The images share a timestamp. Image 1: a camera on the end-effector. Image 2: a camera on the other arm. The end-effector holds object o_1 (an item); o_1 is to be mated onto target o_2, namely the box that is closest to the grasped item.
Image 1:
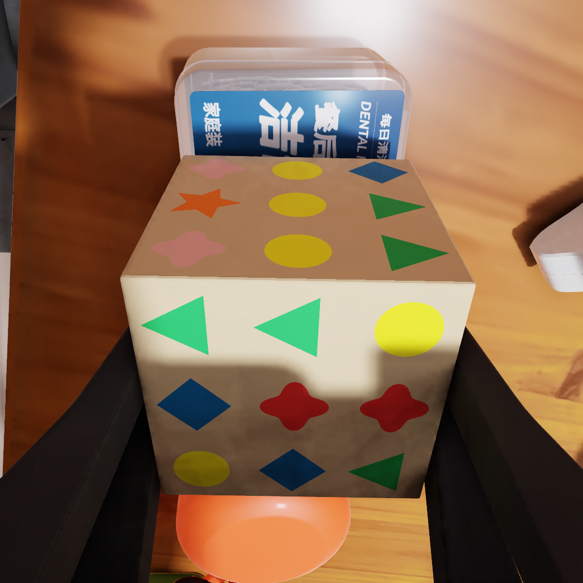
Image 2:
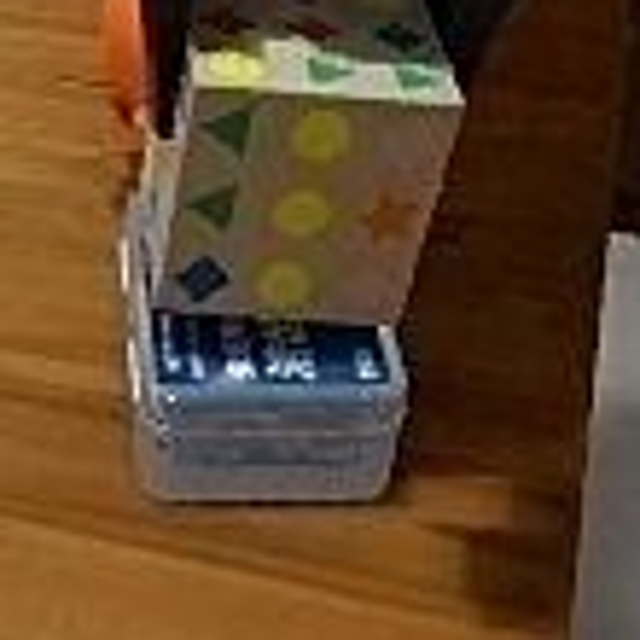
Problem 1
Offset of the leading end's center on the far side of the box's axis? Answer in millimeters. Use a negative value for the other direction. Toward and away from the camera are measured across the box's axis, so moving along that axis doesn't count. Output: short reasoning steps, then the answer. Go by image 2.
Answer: Image 2: leading end at [263, 250], box at [257, 282]
Image 1: leading end at [294, 255], box at [293, 238]
Let g be the gap along the axis, d the offset away from image 2's camera, and s the offset to the right in image 2
s ≈ 0.4 mm
In image 2 it looks 7.3 mm out along the axis: 0.84 g + 0.55 d = 7.3
In image 1 it looks 4.5 mm out along the axis: 0.49 g + 0.82 d - 0.3 s = 4.5
Solving: g = 8.2 mm, d = 0.7 mm
Answer: 0.7
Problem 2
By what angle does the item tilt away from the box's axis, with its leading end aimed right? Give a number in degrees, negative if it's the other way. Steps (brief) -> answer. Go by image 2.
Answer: Leading end at [263, 250]
50 mm back along its center line: [308, 52]
If it were straight, that would be at [286, 49]
The difference has a component of 22.5 px right
At about 4.74 px/mm, that's 22.5 / 4.74 = 4.7 mm
Its back end leans asin(4.7 / 50) = 5° that way, so its leading end points left
Answer: -5
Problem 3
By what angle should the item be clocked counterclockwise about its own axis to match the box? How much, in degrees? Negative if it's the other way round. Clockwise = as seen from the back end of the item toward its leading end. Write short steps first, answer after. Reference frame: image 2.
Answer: Across its leading end, its midline runs from [146, 242] to [378, 259]
Matched to the box, that would run from [146, 242] to [378, 259]
So it's rolled about 0°
Answer: 0
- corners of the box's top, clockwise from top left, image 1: [169, 71], [418, 70], [377, 352], [202, 360]
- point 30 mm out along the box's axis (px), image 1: [305, 300]
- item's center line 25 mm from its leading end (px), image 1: [294, 309]
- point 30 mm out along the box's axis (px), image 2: [270, 169]
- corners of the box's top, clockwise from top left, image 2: [124, 185], [352, 183], [414, 396], [146, 398]
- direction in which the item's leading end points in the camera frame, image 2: [-0.08, 0.71, 0.70]
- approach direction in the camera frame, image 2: [0.01, 0.72, 0.69]
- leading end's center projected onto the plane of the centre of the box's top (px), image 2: [259, 281]
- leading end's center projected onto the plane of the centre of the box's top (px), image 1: [291, 240]
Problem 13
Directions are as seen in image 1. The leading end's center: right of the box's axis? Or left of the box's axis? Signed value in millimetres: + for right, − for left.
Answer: -0.6
